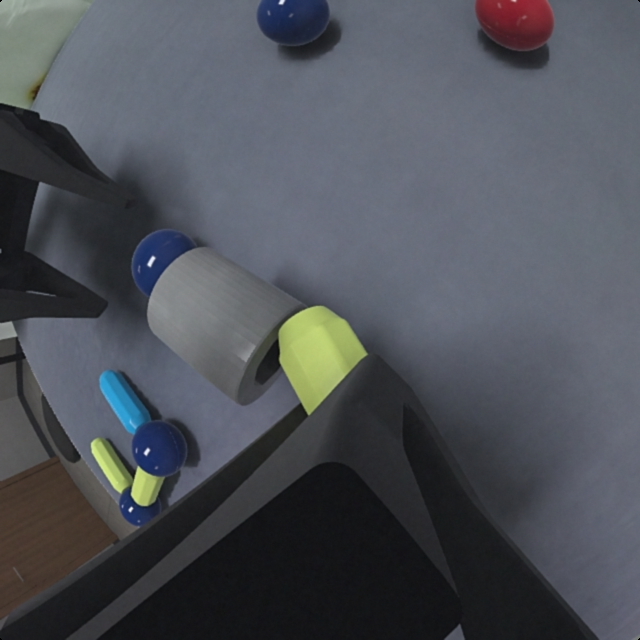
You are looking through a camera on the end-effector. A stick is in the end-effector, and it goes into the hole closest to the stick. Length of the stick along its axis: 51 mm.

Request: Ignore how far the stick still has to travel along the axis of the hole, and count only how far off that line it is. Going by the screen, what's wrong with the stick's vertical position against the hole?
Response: It's high
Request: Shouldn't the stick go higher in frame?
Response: No
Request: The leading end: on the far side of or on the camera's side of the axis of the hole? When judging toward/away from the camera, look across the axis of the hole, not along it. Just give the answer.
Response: Camera's side
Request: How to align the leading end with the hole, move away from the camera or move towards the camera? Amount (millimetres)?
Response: Away, 10.9 mm
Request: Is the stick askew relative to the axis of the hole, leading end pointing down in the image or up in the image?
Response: Up
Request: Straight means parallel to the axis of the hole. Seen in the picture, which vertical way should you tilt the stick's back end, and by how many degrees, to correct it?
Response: Up, 26°
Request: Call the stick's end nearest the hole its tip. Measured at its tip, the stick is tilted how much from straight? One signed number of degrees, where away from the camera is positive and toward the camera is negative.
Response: +7°
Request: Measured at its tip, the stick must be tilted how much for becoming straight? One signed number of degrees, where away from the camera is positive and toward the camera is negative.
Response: -7°
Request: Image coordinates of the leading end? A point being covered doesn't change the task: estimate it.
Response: [302, 322]
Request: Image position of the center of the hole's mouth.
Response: [275, 357]
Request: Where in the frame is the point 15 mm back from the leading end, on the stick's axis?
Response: [333, 373]
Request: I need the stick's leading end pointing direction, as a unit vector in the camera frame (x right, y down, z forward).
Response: [-0.48, -0.80, 0.36]
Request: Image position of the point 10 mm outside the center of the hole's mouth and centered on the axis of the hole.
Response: [304, 377]
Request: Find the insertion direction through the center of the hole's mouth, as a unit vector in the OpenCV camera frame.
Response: [-0.83, -0.51, 0.23]
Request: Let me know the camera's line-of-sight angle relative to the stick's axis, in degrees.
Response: 68°
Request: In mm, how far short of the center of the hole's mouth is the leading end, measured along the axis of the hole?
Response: 3.9 mm
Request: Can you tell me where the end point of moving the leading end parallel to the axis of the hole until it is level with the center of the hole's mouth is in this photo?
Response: [290, 314]
